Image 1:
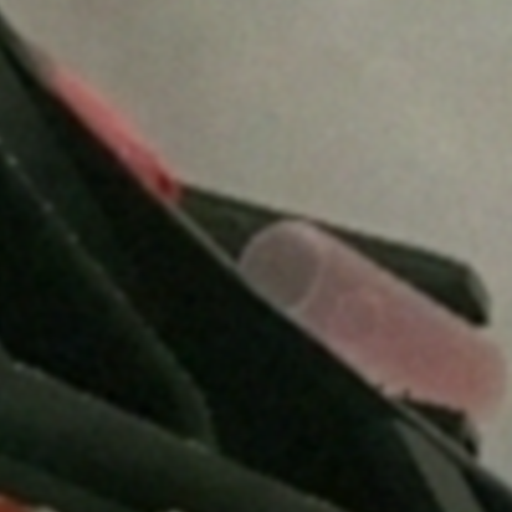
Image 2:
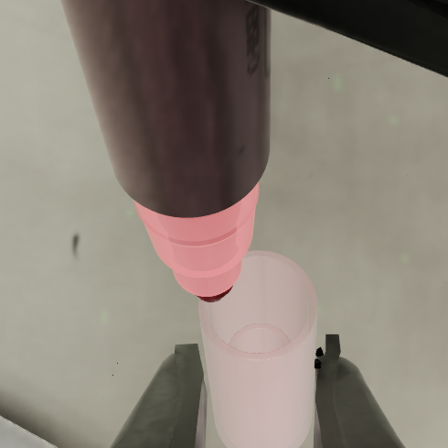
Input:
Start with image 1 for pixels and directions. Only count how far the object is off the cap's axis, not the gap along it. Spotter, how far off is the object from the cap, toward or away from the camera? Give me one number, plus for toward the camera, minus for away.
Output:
-6 mm
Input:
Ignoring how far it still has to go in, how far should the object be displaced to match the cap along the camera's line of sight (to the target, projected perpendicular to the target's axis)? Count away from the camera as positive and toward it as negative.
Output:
-6 mm
